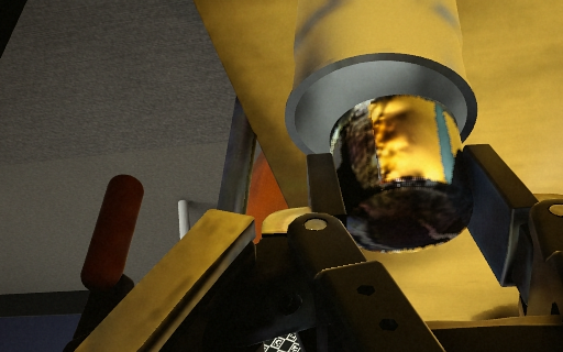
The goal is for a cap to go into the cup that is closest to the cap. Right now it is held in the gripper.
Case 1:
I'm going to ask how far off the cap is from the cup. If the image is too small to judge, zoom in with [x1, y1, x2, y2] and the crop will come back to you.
[213, 0, 563, 350]
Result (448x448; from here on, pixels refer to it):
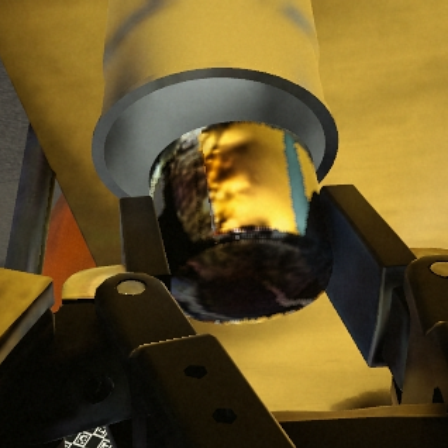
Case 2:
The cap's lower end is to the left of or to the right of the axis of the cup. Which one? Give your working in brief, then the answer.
Leading end at [229, 173], cup at [212, 152]
Gap along the axis ≈ 7.2 mm
Pushed straight in, it lands at [228, 149]
Its miss has a component of 16.2 px to the right
Scale that way ≈ 4.27 px/mm
Offset = 16.2 / 4.27 = 3.8 mm
Final answer: right
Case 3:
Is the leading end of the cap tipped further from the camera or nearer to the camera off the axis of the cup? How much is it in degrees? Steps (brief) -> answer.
If it were straight, the cap would be seen about 52° from end-on
It's seen about 51° from end-on
Its tail end leans 52 - 51 = 1° nearer to the camera, so its leading end points further from the camera
Final answer: further, 1°
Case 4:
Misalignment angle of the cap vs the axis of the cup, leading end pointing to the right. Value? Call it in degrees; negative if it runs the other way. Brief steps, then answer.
Leading end at [229, 173]
30 mm back along its center line: [243, 284]
If it were straight, that would be at [235, 286]
The difference has a component of 8.5 px to the right
At about 4.85 px/mm, that's 8.5 / 4.85 = 1.8 mm
Its tail end leans asin(1.8 / 30) = 3° that way, so its leading end points to the left
Final answer: -3
